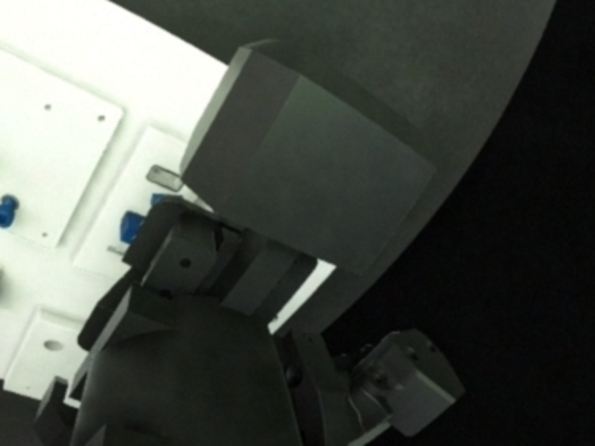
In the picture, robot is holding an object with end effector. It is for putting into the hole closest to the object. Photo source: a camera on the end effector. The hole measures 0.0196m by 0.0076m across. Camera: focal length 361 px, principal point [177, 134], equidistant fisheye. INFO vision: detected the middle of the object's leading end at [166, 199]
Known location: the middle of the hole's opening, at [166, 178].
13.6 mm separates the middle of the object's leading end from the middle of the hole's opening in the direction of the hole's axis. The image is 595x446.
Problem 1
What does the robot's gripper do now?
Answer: Tilt the object's tail end 8° to the left and 2° toward the viewer, pivoting on its leading end. Turn it 16° clockwise, as seen from its tail end. Move the object 2.4 mm to the right and 5.3 mm toward the viewer. Then guide it straight in.
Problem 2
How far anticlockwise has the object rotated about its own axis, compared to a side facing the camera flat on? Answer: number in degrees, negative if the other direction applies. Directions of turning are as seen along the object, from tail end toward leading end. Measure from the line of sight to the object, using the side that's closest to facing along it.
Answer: -33
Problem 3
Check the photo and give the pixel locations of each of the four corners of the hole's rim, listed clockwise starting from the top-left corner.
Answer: [154, 167], [183, 180], [177, 189], [148, 177]
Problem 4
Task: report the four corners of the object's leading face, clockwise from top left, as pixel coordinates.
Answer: [152, 193], [182, 195], [179, 204], [149, 203]
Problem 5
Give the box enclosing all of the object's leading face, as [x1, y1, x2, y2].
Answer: [149, 193, 182, 204]
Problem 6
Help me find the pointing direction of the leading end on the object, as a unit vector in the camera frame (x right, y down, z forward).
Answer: [-0.27, -0.38, 0.88]
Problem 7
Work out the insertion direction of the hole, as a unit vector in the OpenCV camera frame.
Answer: [-0.14, -0.38, 0.92]
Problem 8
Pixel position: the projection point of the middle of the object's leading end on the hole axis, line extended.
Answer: [168, 190]
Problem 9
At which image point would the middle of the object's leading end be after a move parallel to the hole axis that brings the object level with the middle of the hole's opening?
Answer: [163, 187]
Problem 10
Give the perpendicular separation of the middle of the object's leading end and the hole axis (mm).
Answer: 5.9 mm
